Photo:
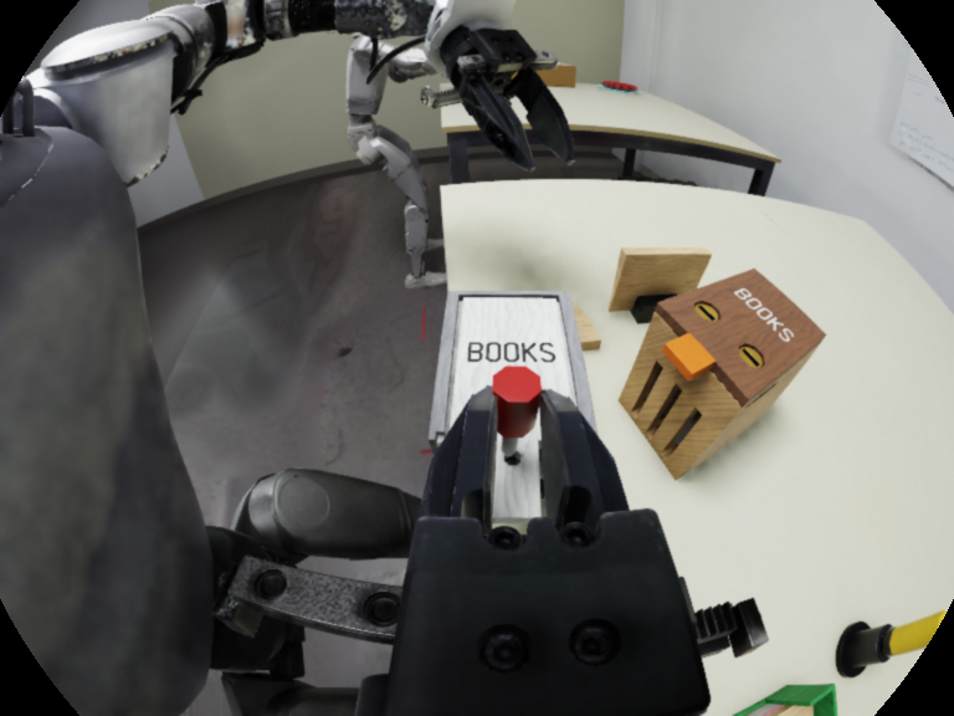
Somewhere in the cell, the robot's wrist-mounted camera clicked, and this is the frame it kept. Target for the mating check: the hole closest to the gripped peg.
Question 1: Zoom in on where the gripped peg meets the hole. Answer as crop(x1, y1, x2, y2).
crop(440, 400, 570, 530)
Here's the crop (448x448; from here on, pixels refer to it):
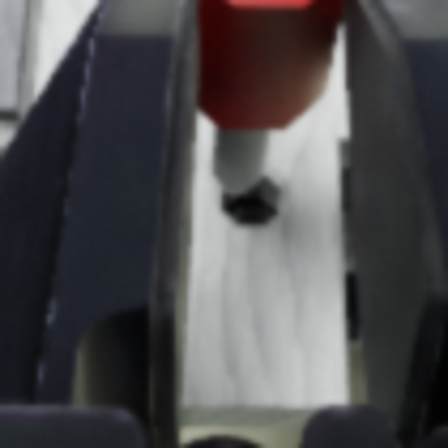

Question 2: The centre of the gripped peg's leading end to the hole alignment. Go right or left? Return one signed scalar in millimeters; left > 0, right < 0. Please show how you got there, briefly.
Leading end at (235, 184), hole at (251, 195)
Gap along the axis ≈ 7.4 mm
Pushed straight in, it lands at (233, 211)
Its miss has a component of 16.7 px left
Scale that way ≈ 8.2 px/mm
Offset = 16.7 / 8.2 = 2.0 mm
=> -2.0

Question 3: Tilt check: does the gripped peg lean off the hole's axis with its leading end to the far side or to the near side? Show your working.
Leading end at (235, 184)
30 mm back along its center line: (255, 28)
If it were straight, that would be at (245, 45)
The difference has a component of 18.5 px to the far side
At about 8.7 px/mm, that's 18.5 / 8.7 = 2.1 mm
Its upper end leans asin(2.1 / 30) = 4° that way, so its leading end points to the near side
=> Near side

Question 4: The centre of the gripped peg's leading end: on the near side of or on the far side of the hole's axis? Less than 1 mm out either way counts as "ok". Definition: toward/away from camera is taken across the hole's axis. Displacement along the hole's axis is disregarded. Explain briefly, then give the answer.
Leading end at (235, 184), hole at (251, 195)
Gap along the axis ≈ 7.4 mm
Pushed straight in, it lands at (233, 211)
Its miss has a component of 17.6 px to the near side
Scale that way ≈ 7.4 px/mm
Offset = 17.6 / 7.4 = 2.4 mm
=> Near side
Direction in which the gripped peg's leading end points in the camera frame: [0.00, 0.71, 0.71]
